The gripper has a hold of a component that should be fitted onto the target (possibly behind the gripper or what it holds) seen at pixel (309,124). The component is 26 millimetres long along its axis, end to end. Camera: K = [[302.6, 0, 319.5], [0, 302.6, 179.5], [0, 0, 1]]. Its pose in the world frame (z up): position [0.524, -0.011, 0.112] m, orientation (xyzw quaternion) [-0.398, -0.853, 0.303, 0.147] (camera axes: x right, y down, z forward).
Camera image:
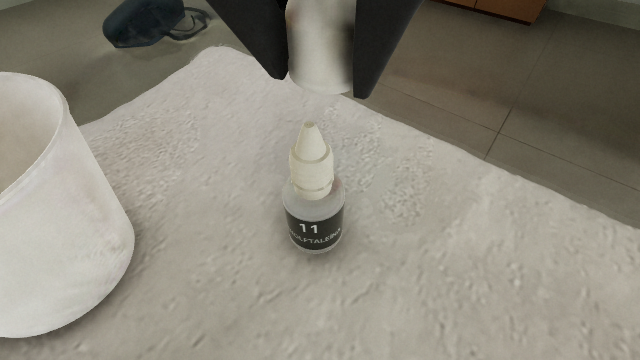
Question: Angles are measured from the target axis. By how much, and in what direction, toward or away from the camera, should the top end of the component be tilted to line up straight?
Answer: 2° away from the camera

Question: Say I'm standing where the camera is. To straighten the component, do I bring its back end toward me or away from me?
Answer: Away

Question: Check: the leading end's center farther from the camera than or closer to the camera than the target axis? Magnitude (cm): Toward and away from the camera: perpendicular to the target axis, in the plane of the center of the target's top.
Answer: 0.58 cm farther

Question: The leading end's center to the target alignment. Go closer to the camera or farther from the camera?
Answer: closer

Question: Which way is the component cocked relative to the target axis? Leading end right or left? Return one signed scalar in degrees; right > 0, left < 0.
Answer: 0

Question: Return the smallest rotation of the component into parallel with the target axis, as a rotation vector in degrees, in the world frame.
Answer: [1, -2, 0]

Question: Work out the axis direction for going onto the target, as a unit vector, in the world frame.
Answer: [0.00, 0.00, -1.00]

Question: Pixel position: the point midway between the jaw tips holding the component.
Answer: (326, 72)

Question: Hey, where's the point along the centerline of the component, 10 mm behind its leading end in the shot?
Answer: (328, 31)

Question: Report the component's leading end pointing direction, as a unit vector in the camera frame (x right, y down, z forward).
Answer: [0.00, 0.60, 0.80]

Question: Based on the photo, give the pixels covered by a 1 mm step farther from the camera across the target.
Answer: 2.4

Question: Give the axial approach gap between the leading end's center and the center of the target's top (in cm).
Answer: 1.24
